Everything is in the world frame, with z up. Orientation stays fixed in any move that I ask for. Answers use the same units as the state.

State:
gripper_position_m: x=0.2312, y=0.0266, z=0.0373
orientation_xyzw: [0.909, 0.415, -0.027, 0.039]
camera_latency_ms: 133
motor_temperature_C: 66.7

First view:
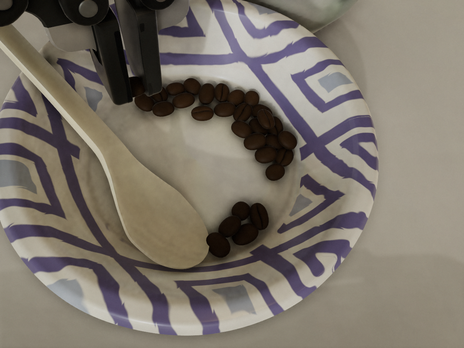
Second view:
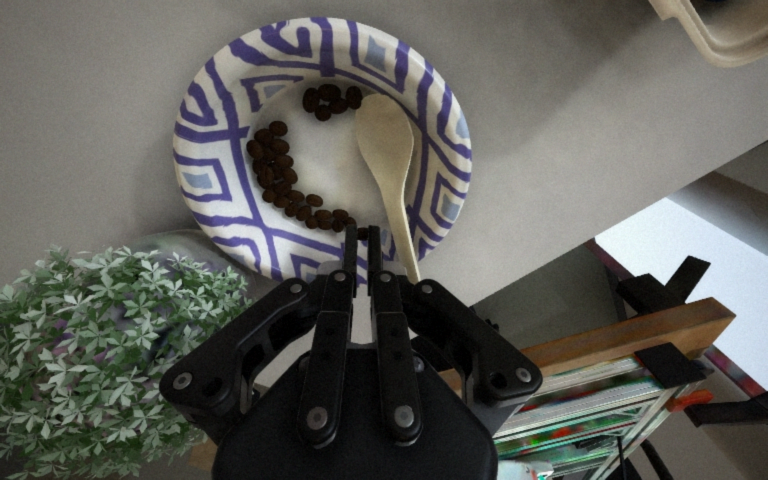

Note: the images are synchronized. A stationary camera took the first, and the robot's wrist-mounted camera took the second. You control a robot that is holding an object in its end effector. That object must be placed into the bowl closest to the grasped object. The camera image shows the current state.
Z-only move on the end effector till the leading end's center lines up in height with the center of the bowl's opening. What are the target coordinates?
x=0.2312, y=0.0266, z=0.0369
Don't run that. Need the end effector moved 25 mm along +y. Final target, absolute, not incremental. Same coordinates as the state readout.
x=0.2312, y=0.0516, z=0.0373
